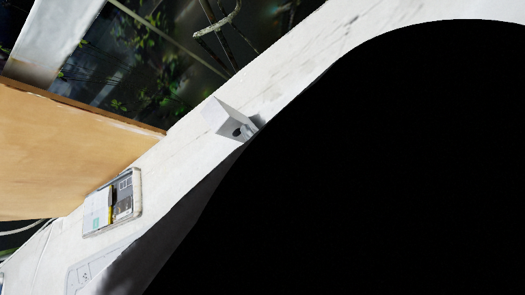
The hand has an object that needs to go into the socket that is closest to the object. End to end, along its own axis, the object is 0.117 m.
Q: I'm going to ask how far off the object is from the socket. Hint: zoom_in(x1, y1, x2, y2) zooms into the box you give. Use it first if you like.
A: zoom_in(180, 60, 280, 160)
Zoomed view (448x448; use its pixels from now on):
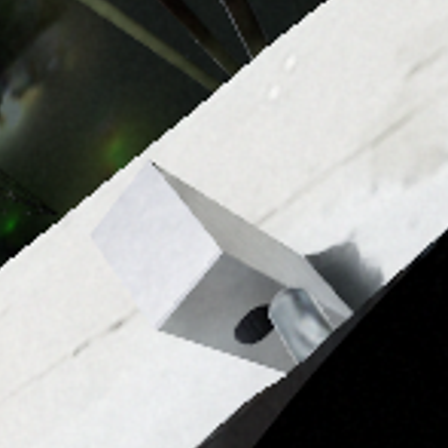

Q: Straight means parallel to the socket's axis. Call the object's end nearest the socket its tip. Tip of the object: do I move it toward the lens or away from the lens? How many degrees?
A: Toward the lens, 8°

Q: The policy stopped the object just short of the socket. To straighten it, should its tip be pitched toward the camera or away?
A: Its tip should be pitched toward the camera.

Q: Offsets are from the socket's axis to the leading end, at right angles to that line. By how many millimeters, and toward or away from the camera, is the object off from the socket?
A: 7.7 mm toward the camera.

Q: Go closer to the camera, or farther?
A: Farther.

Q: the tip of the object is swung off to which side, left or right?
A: right

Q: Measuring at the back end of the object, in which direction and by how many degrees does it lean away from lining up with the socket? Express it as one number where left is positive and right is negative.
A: +6°

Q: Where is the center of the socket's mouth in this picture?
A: (257, 325)

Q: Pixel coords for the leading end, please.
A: (287, 300)

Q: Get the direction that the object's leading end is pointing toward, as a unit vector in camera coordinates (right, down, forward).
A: [-0.46, -0.71, 0.54]

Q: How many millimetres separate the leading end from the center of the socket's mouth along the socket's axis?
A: 5.3 mm

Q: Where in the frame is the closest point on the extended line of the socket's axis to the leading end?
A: (271, 342)

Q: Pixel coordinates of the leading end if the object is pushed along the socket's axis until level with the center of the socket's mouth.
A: (272, 282)
